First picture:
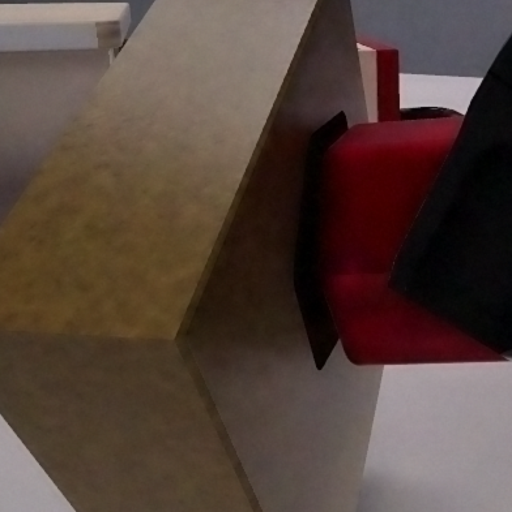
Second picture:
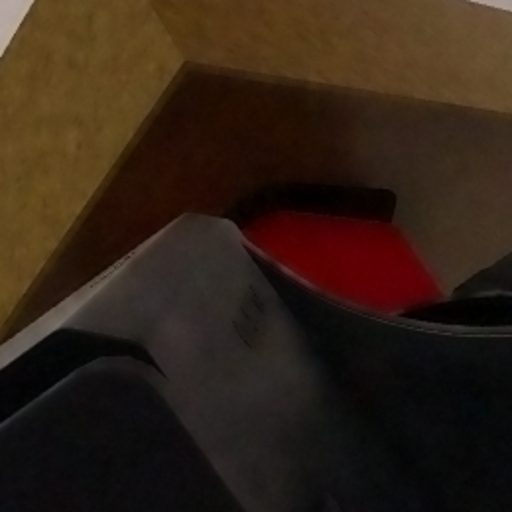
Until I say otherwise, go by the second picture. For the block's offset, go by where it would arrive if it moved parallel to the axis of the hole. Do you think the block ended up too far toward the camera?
No

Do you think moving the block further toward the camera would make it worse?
No

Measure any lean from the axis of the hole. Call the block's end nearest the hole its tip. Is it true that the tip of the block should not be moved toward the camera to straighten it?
No

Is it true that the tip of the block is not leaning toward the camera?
Yes
